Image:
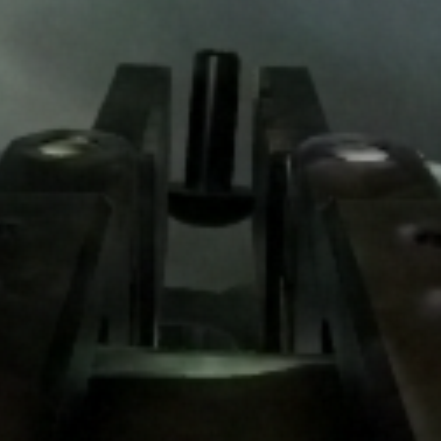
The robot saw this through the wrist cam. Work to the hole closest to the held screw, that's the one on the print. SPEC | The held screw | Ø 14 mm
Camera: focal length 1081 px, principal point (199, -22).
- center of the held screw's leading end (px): (205, 224)
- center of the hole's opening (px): (177, 352)
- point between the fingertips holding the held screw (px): (211, 146)
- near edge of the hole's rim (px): (174, 383)
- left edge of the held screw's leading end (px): (159, 220)
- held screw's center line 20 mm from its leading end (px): (216, 63)
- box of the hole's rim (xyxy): [113, 324, 240, 383]
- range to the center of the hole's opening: 14.4 cm
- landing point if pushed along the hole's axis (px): (195, 353)
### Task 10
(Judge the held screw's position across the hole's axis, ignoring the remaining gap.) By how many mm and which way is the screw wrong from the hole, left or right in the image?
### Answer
2.3 mm right
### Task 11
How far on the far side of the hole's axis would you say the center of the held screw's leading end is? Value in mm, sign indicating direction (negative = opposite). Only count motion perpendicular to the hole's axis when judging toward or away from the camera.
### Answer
+0.2
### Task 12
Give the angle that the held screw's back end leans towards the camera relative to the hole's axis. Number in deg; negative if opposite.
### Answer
-9.9
